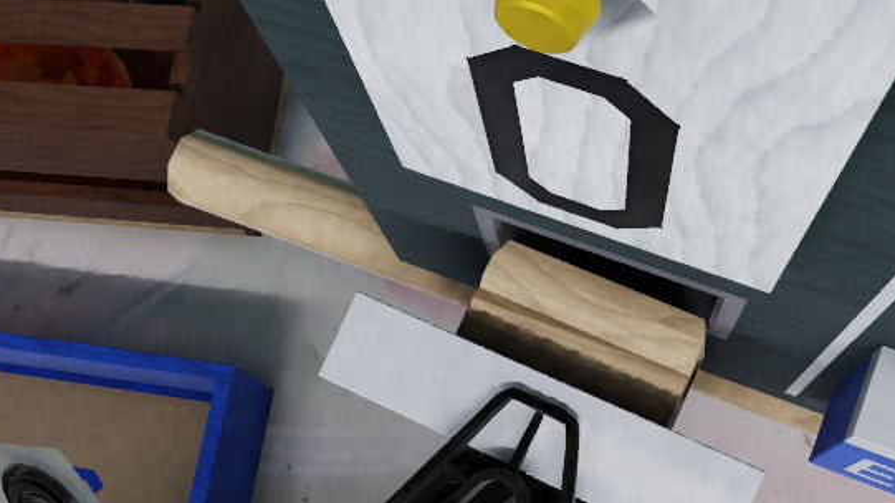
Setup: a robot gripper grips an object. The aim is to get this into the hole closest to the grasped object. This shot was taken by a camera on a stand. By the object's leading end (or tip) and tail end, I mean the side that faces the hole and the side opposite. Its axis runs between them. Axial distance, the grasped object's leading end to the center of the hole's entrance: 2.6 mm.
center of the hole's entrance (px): (605, 275)
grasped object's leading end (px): (609, 286)
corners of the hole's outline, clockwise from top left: (494, 218), (721, 298), (709, 327), (505, 254)
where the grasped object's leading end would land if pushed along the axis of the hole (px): (614, 273)

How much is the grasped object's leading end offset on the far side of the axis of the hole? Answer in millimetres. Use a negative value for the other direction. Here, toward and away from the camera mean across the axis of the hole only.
-3.0

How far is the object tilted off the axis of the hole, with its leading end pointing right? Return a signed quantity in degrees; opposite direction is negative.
3

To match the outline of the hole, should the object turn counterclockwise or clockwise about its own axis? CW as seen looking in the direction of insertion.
clockwise

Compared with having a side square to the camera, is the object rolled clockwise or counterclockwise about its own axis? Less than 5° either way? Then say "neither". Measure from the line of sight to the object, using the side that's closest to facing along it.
counterclockwise

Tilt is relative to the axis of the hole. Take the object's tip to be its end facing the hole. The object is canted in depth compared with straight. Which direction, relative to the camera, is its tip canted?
Toward the camera

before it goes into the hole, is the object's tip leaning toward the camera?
yes
